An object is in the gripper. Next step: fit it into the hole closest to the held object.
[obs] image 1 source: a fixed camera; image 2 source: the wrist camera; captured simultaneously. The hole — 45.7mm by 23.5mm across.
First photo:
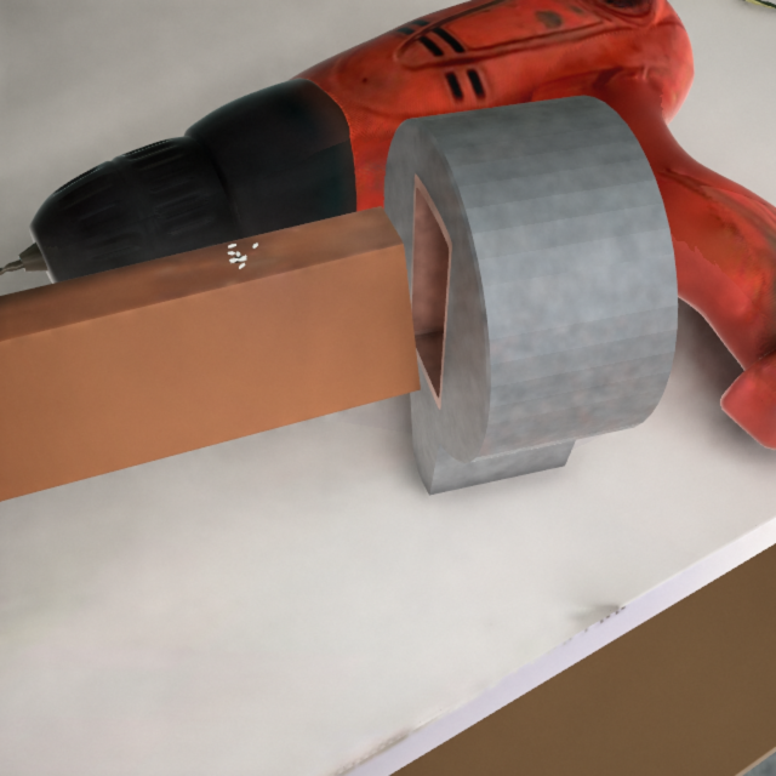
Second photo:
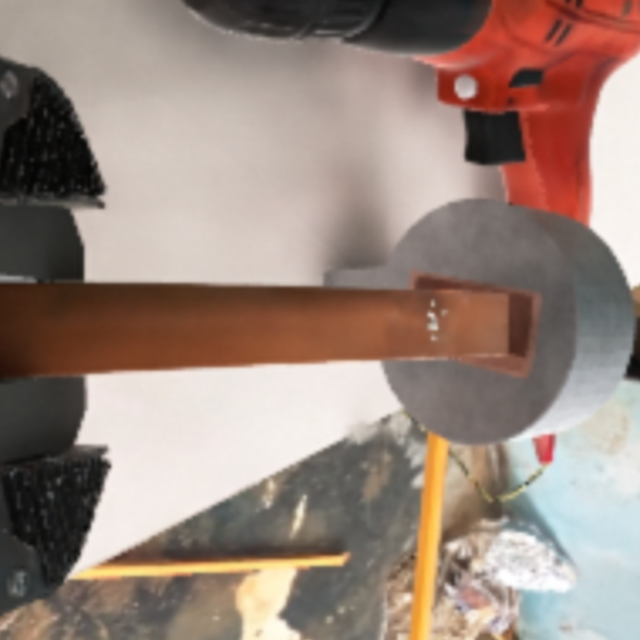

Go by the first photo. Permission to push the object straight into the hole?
No. Tilt the object's back end 4° up in the image and 3° towards the camera, pivoting on its leading end. Roll it 8° clockwise, as seen from its back end. Then slide it straight in.

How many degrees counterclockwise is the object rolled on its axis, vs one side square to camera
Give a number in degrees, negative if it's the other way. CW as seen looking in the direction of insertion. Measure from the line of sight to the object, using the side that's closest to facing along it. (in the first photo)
-34

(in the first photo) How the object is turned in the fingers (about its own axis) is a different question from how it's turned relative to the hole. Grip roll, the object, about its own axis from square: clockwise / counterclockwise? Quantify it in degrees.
clockwise, 2°

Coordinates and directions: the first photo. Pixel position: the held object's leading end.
(401, 300)

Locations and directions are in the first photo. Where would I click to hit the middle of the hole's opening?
(428, 295)

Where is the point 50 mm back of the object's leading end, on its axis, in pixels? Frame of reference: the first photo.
(183, 354)

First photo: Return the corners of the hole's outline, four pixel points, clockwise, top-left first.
(416, 182), (449, 245), (439, 400), (410, 335)

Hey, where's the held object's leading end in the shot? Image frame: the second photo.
(456, 322)

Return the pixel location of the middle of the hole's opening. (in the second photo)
(468, 322)

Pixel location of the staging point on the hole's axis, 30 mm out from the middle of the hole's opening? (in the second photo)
(409, 322)

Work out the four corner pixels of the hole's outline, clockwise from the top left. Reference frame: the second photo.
(416, 275), (535, 296), (523, 373), (407, 345)

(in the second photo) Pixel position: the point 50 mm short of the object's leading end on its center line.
(336, 322)

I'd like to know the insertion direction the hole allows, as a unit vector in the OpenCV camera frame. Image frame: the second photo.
[0.67, -0.06, 0.74]

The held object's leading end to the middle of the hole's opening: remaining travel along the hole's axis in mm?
6 mm

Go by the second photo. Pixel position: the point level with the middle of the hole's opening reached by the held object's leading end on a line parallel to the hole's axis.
(468, 322)

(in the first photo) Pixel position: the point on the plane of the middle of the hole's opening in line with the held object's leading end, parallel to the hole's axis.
(428, 295)

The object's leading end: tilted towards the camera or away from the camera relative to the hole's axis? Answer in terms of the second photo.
towards

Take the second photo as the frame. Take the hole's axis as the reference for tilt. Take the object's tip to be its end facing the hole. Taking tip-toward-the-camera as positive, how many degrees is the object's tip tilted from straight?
5 degrees
